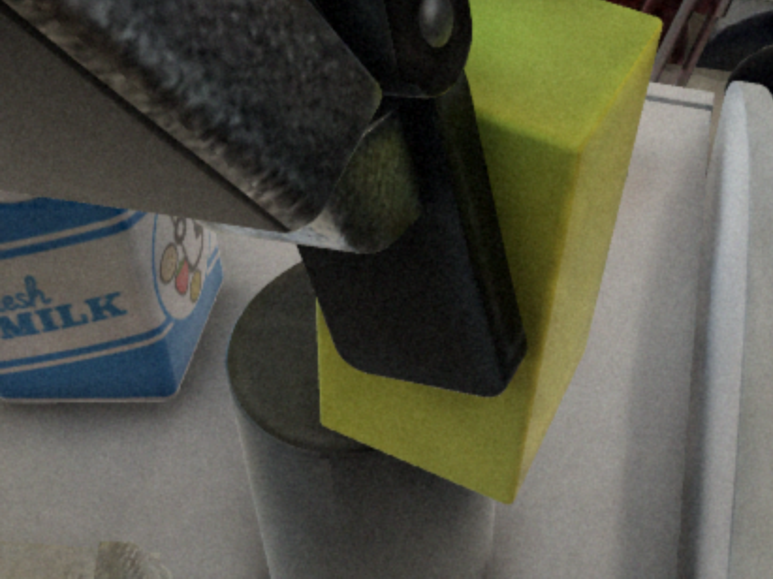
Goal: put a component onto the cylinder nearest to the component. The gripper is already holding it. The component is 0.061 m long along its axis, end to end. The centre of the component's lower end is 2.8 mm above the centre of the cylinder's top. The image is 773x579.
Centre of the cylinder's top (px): [367, 334]
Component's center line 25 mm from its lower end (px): [475, 267]
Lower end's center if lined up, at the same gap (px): [366, 322]
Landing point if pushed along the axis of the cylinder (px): [461, 397]
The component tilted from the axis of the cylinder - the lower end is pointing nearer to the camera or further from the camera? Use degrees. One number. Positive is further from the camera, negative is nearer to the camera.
+1
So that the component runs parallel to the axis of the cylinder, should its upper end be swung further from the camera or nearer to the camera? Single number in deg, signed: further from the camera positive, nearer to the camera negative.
+1
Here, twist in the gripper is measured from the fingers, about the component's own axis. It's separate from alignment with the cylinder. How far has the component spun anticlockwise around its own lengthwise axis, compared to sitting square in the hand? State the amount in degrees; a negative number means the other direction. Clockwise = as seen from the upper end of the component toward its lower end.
+1
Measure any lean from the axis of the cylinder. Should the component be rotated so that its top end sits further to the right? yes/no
no
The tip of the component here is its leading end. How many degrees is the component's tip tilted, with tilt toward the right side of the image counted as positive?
-4°
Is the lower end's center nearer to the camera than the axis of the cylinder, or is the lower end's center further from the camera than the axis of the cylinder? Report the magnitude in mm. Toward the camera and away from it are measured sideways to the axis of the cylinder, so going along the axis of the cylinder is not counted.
Nearer, 14.0 mm
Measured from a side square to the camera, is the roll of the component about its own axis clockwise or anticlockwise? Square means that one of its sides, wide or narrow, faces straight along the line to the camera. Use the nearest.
Clockwise
